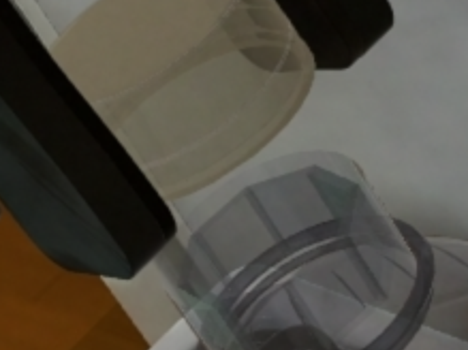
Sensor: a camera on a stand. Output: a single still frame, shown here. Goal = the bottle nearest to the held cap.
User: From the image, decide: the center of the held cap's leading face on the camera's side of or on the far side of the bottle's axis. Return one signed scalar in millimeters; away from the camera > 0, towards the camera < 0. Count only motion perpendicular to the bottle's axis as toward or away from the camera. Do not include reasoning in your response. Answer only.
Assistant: +5
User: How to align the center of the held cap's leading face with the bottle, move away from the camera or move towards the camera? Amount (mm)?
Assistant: Towards, 5 mm
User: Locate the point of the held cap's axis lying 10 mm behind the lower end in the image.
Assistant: (152, 50)
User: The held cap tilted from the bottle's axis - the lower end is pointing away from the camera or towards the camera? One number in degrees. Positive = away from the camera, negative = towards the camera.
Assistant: -2
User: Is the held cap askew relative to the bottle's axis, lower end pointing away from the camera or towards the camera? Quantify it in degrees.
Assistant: Towards, 2°
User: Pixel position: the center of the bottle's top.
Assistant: (265, 235)
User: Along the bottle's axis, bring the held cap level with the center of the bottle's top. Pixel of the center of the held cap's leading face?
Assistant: (258, 213)
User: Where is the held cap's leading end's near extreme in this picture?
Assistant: (232, 172)
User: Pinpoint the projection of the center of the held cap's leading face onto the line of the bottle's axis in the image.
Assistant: (205, 143)
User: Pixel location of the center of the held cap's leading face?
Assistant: (198, 121)
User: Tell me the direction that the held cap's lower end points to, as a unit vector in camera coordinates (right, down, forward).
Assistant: [0.56, 0.71, 0.42]
